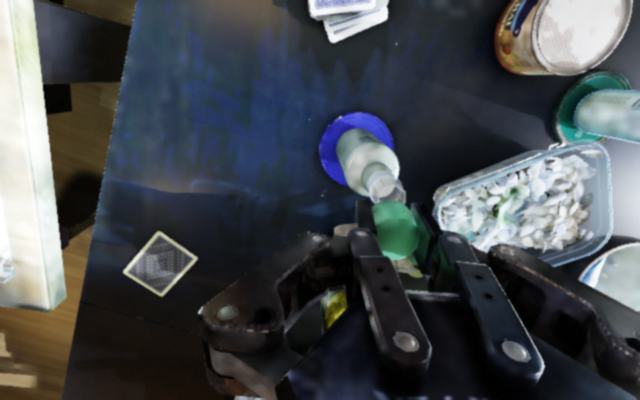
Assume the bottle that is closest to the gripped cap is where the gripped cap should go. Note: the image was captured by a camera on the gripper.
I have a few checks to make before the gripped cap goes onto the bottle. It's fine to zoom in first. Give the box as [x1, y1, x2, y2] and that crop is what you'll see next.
[320, 170, 430, 280]
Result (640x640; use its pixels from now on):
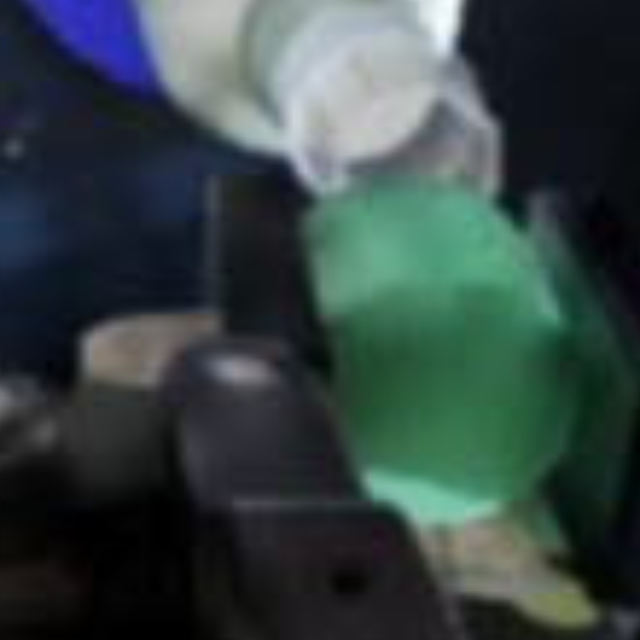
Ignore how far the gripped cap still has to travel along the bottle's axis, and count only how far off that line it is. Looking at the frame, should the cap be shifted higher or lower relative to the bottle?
Lower
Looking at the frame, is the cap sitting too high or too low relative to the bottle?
Too high
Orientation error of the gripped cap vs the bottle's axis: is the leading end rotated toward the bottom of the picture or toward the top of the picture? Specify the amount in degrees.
2° up
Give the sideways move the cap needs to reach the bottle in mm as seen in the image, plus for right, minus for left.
+11 mm
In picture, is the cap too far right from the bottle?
No
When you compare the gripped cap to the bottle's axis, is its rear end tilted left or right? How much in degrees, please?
6° left
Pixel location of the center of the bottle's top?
(415, 168)
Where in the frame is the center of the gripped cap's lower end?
(397, 292)
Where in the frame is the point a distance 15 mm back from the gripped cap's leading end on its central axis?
(423, 372)
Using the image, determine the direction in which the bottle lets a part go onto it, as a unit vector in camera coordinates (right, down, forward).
[-0.04, -0.38, 0.93]
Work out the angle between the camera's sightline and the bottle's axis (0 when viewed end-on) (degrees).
27
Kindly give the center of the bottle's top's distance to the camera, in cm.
20.7 cm
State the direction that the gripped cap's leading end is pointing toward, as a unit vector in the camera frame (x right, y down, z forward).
[0.06, -0.41, 0.91]
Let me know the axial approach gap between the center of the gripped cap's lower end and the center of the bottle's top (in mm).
36
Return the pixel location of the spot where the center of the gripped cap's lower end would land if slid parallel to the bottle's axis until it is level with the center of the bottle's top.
(319, 154)
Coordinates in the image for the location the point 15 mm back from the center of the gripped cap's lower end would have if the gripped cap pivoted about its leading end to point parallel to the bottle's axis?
(440, 367)
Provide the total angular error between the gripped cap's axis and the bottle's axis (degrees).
6
